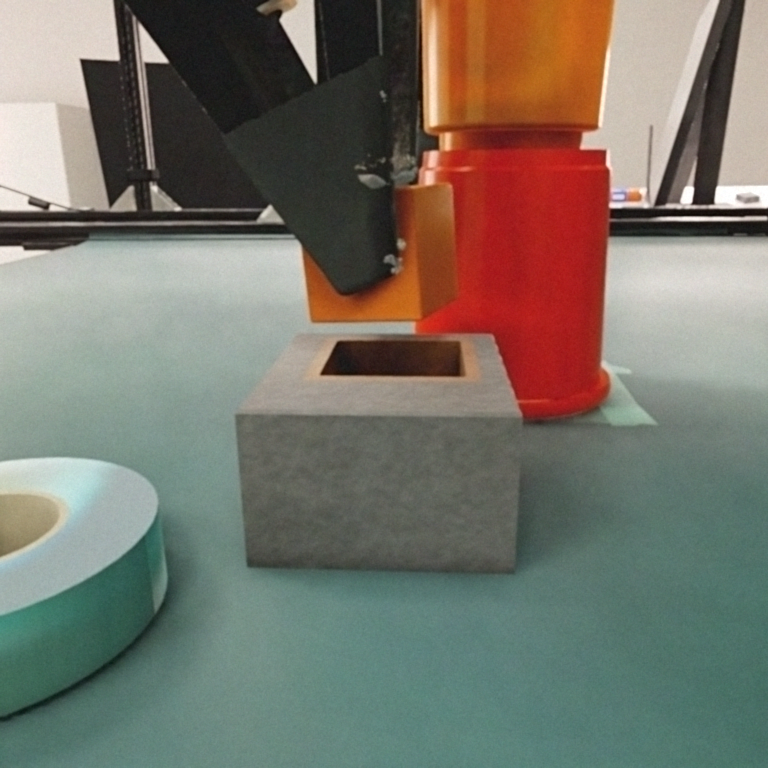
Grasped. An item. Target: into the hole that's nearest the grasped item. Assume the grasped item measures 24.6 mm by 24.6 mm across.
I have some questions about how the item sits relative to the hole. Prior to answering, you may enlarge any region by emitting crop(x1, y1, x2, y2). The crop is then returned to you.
crop(260, 230, 530, 500)
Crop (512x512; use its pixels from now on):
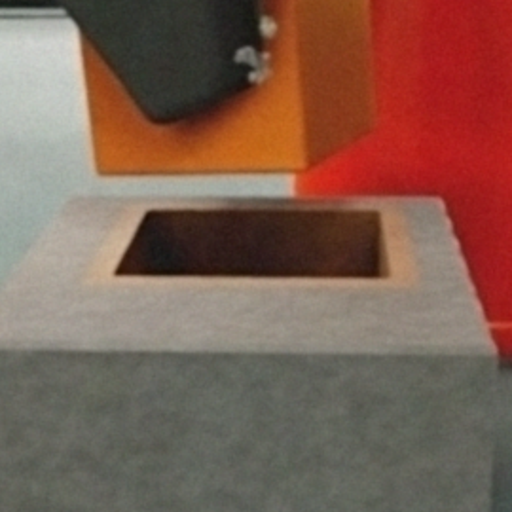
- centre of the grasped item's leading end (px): (242, 153)
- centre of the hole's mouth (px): (257, 240)
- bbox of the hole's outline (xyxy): [110, 209, 392, 279]
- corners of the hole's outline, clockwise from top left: (146, 209), (380, 210), (392, 279), (110, 276)
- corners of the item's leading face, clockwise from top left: (92, 178), (189, 136), (380, 130), (308, 175)
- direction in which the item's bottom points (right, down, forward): [0.10, 0.96, 0.27]
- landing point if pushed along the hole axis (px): (243, 222)
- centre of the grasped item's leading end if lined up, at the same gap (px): (256, 168)

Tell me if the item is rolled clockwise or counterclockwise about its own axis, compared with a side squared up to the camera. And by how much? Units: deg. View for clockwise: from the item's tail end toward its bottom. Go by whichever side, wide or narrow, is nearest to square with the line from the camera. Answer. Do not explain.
24° clockwise

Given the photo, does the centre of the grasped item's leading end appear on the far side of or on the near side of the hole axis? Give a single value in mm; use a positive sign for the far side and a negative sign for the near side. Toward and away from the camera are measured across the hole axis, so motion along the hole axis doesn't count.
8.0

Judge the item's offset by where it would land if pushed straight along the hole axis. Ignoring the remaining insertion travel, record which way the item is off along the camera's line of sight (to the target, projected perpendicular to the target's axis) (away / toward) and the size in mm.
Away, 8.0 mm

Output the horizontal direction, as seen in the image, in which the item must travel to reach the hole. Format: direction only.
right

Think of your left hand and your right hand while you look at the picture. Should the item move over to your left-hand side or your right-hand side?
It should move over to the right-hand side.

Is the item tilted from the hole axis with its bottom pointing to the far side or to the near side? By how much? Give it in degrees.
2° to the near side

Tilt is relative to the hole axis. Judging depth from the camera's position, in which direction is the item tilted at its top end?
Away from the camera's position

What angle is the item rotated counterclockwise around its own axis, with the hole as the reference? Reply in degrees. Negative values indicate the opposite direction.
-19

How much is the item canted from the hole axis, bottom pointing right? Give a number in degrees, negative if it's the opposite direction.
5

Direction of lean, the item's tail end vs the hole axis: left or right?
left
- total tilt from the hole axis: 5°
